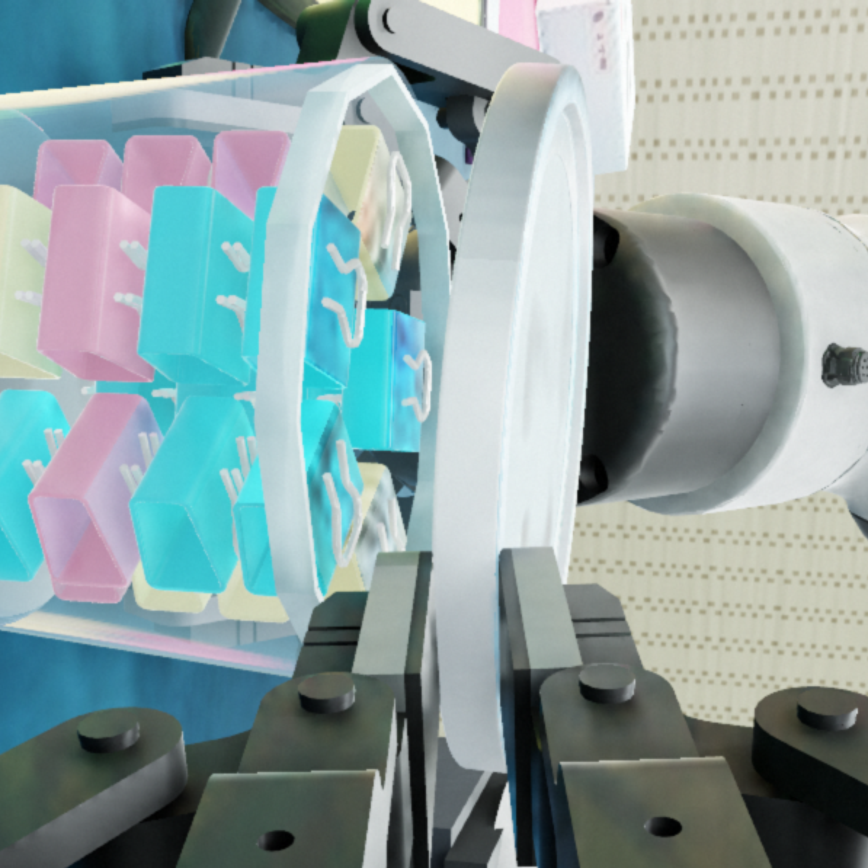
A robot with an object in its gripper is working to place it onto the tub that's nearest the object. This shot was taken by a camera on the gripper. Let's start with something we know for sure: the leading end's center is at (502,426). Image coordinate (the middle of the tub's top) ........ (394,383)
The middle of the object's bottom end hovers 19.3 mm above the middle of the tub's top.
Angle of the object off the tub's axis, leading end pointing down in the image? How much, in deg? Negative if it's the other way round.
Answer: -2
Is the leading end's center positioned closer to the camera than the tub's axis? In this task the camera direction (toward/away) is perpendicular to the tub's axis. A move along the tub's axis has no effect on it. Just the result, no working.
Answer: Yes
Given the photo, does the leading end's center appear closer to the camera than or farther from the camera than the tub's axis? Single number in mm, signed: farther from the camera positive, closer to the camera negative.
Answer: -7.4
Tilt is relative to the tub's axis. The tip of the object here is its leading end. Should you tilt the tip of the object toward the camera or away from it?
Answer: away
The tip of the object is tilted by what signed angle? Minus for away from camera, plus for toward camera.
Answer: +2°
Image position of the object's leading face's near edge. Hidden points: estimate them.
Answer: (435,430)
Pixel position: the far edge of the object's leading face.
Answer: (542,423)
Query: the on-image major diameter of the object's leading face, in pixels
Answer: 708
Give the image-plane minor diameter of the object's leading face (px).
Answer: 106
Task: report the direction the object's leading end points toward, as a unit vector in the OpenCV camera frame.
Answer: [-0.98, -0.09, 0.15]
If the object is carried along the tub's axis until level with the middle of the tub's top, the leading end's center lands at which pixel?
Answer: (381,421)
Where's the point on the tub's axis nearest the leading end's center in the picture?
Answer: (512,387)
